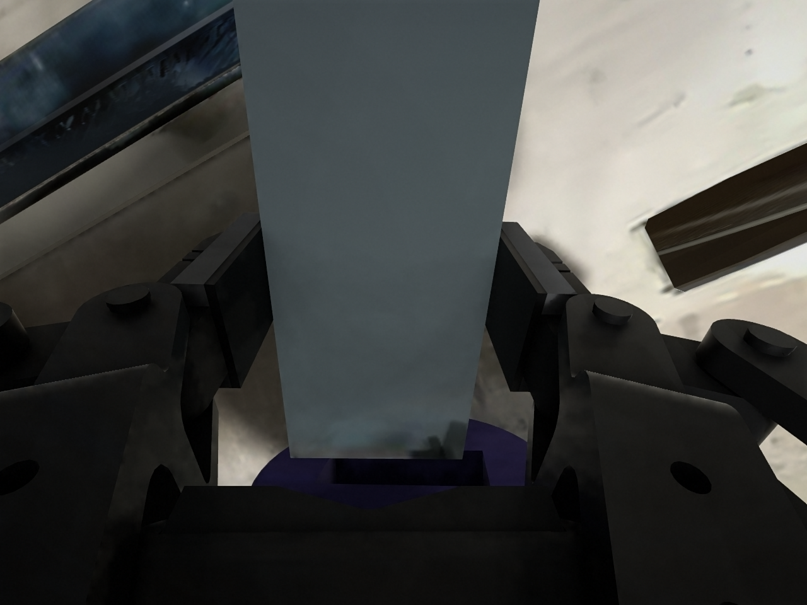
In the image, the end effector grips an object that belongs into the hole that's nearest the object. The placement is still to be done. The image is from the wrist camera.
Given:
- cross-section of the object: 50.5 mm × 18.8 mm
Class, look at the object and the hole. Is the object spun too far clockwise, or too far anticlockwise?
anticlockwise
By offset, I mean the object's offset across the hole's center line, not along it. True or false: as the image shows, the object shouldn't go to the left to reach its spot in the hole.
True
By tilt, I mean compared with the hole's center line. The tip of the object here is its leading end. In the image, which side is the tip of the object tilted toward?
Left
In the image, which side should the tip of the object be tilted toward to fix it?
Right
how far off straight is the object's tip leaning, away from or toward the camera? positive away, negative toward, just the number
+23°
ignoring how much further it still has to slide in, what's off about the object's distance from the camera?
it's too close
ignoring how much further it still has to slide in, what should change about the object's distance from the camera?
make it farther
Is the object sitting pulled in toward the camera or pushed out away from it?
Pulled in toward the camera, 6.4 mm.
